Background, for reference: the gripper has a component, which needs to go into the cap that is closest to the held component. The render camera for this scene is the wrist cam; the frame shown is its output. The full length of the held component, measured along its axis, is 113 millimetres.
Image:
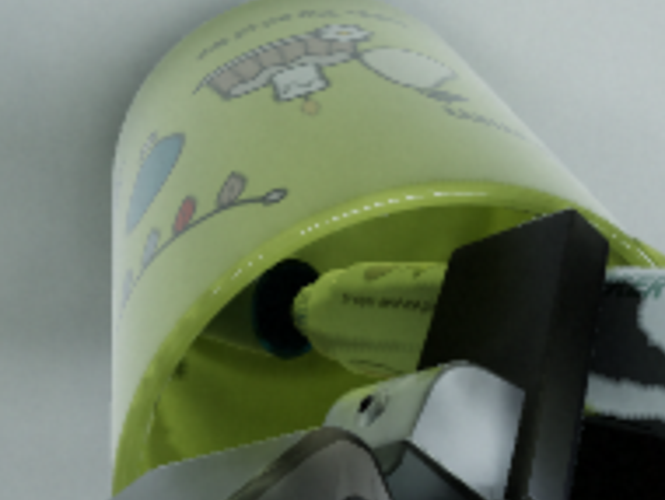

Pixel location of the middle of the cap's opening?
[290, 308]

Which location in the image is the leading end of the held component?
[294, 308]

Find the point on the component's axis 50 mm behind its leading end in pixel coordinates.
[458, 328]

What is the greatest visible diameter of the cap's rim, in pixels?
87 px

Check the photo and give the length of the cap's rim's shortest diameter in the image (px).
67 px

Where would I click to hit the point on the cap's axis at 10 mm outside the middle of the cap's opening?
[321, 311]

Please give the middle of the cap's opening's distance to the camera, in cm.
22.3 cm

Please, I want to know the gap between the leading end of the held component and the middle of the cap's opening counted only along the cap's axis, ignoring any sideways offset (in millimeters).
5.6 mm

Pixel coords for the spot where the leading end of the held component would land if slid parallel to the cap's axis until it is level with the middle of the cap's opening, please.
[278, 307]

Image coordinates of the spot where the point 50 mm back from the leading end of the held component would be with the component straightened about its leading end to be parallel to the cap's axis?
[482, 328]

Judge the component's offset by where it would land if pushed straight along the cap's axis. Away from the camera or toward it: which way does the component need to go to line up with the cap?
away

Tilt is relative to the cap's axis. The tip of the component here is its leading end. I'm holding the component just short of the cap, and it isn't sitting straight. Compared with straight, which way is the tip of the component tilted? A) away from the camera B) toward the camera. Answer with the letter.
A
